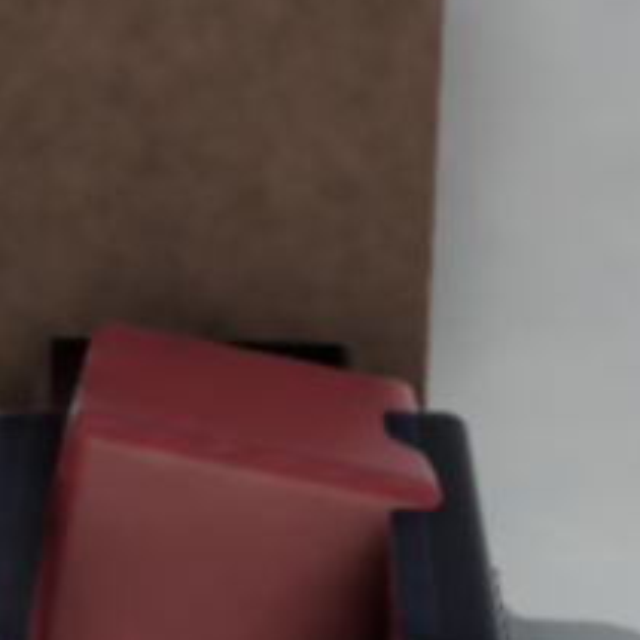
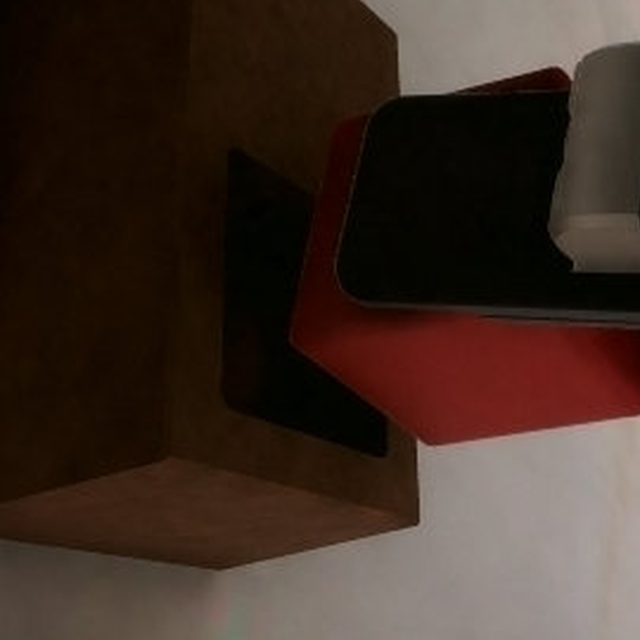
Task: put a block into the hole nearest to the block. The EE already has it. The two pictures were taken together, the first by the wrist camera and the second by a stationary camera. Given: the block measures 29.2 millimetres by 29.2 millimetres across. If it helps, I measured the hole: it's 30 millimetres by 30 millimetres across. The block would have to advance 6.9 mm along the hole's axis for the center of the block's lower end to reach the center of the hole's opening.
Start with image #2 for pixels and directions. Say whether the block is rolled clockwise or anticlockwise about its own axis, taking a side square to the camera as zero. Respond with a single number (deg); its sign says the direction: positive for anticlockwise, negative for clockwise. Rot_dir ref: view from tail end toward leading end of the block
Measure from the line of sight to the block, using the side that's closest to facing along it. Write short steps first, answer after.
Across its leading end, its midline runs from (359, 403) to (395, 187)
Square to the camera, that would run from (402, 411) to (354, 166)
So it's rolled about 35° clockwise
=> -35

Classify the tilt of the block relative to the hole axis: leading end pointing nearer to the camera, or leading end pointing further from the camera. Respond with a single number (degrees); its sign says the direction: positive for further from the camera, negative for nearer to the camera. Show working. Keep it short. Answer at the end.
If it were straight, the block would be seen about 61° from end-on
It's seen about 59° from end-on
Its tail end leans 61 - 59 = 2° nearer to the camera, so its leading end points further from the camera
=> 2

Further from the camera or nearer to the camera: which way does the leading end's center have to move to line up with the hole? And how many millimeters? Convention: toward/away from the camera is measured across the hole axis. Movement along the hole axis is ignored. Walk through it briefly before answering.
Image #2: leading end at (378, 288), hole at (312, 309)
Image #1: leading end at (221, 495), hole at (189, 493)
Let g be the gap along the axis, d the offset away from image #2's camera, and s the offset downward in image #2
s ≈ -0.2 mm
In image #2 it looks 7.8 mm out along the axis: 0.85 g + 0.53 d = 7.8
In image #1 it looks 3.0 mm across the axis (right is positive): 0.85 d + 0.53 s = 3.0
Solving: g = 6.9 mm, d = 3.7 mm
=> Nearer, 3.7 mm

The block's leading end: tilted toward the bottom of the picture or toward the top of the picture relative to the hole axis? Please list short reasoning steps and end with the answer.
Leading end at (378, 288)
20 mm back along its center line: (534, 257)
If it were straight, that would be at (533, 243)
The difference has a component of 13.6 px toward the bottom of the picture
At about 8.92 px/mm, that's 13.6 / 8.92 = 1.5 mm
Its tail end leans asin(1.5 / 20) = 4° that way, so its leading end points toward the top of the picture
=> Up

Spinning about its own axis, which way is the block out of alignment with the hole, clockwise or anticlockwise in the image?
It's out clockwise.

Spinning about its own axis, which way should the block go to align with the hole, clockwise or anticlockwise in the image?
It should go anticlockwise.
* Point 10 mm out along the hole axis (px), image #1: (186, 522)
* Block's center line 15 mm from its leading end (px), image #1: (219, 557)
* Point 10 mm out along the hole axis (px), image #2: (387, 287)
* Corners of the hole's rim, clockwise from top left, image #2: (228, 142), (380, 237), (388, 460), (220, 405)
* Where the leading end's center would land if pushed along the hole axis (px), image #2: (328, 303)
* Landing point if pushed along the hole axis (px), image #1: (222, 476)

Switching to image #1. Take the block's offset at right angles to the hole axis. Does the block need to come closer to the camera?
No.

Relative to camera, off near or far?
Near
